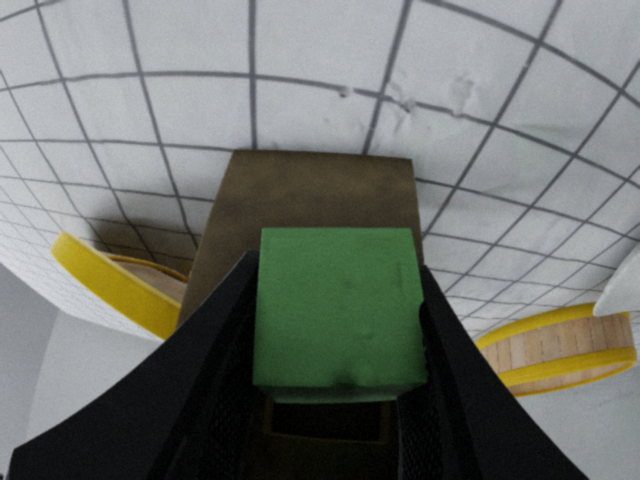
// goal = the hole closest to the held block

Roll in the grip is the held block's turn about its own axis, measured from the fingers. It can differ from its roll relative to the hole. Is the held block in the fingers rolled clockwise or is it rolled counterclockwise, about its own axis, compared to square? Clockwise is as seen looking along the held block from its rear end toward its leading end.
counterclockwise
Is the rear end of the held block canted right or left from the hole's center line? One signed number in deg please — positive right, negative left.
+1
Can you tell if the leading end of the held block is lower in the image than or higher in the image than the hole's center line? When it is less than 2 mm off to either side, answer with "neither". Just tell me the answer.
higher
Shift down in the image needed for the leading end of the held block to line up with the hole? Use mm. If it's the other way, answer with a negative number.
+10.3
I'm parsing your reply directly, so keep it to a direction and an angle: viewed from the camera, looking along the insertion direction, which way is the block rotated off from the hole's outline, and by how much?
counterclockwise 6°
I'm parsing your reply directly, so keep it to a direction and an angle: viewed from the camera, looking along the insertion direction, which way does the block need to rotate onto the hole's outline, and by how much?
clockwise 6°
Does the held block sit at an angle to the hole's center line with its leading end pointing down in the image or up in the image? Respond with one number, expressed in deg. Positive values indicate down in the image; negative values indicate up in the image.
+1
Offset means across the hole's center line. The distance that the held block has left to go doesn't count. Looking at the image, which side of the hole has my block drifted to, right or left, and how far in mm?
Right, 1.6 mm
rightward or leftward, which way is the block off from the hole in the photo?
rightward
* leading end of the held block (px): [335, 343]
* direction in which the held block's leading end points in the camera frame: [0.00, 0.56, 0.83]
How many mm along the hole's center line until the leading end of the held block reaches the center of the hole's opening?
Hard to tell when looking along the axis: about 0 to 8 mm. A side view would help.
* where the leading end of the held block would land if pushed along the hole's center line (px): [335, 343]
